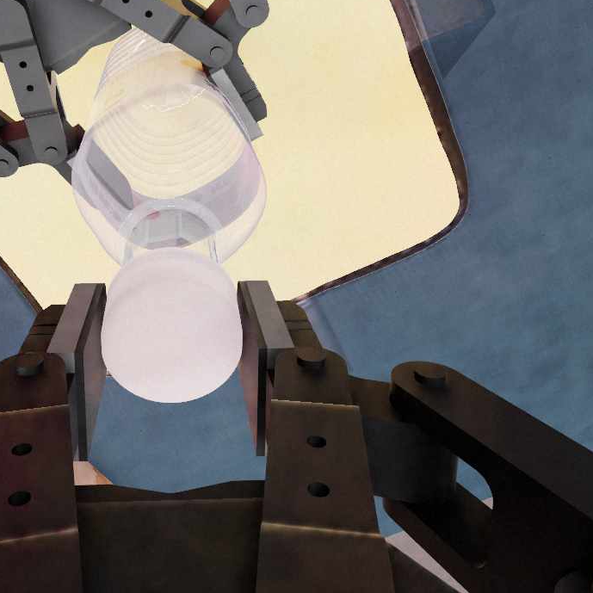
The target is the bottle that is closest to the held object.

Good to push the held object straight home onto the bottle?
No. Swing the held object's back end 2.6 degrees further from the camera, pivoting on its leading end. Shift the held object 1.5 mm further from the camera. Then slide it straight on.
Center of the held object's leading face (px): (172, 305)
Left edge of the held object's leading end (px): (105, 306)
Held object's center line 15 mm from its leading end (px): (172, 341)
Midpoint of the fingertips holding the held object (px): (172, 332)
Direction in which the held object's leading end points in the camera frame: [-0.04, -0.36, 0.93]
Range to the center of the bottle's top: 18.0 cm
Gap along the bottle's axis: 16.3 mm
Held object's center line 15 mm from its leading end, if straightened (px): (172, 344)
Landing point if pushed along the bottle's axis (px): (171, 270)
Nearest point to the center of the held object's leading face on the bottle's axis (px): (172, 311)
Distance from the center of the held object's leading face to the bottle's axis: 1.5 mm
